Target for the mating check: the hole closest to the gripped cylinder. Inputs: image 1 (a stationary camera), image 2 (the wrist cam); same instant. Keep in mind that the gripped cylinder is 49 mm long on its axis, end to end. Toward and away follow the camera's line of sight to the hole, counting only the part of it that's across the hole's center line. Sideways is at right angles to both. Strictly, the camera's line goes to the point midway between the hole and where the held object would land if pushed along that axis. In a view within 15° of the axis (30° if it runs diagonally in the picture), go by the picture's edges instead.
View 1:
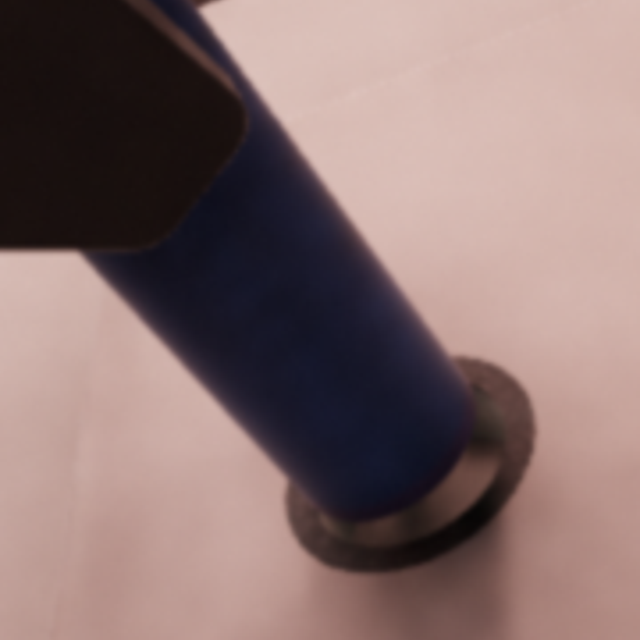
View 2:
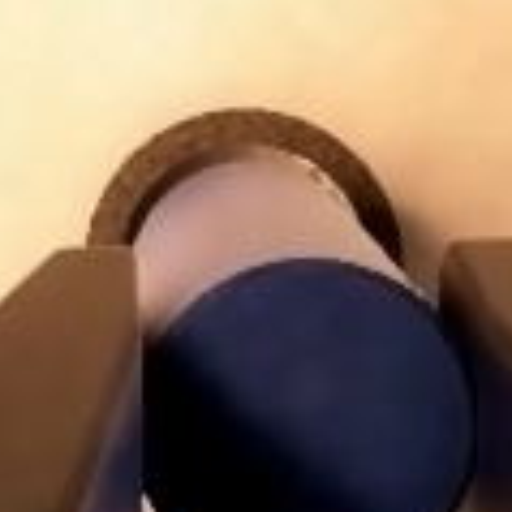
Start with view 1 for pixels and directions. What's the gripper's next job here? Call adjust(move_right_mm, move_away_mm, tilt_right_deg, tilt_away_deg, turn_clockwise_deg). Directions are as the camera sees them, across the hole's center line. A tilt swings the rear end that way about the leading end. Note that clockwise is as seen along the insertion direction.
adjust(0.5, 0.1, 4, 1, 0)
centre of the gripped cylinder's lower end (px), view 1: [388, 440]
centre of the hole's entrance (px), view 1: [407, 459]
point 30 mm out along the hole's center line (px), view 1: [233, 192]
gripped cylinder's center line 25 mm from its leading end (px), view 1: [220, 235]
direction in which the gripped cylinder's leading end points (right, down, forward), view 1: [0.45, 0.60, 0.66]
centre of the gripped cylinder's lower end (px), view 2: [248, 278]
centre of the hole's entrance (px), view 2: [244, 269]
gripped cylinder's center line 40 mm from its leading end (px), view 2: [296, 393]
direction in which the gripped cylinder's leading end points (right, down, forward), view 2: [0.05, -0.18, 0.98]
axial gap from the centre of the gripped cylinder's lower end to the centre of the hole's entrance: 3 mm
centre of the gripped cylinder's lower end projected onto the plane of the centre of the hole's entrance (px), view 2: [246, 275]
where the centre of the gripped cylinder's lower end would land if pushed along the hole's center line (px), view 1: [403, 463]
